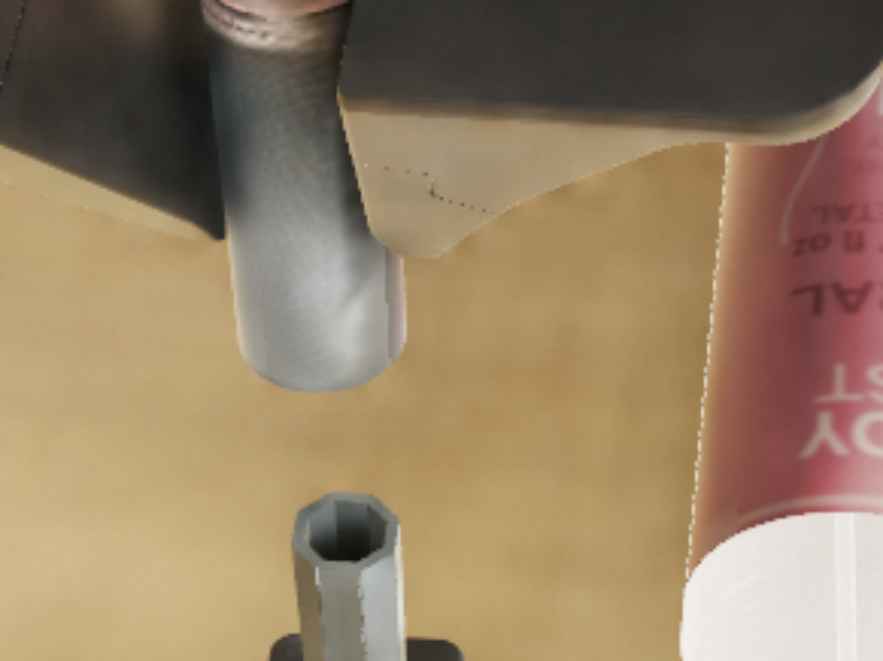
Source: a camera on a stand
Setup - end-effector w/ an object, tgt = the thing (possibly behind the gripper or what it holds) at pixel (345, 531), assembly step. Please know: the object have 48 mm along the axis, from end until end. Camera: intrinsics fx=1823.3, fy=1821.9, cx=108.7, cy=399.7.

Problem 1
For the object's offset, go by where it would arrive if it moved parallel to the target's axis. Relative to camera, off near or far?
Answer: Near
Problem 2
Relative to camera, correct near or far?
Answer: Far
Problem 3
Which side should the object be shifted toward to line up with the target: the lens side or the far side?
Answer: the far side
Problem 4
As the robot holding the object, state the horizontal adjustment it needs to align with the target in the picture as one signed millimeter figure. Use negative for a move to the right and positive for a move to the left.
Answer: -1 mm
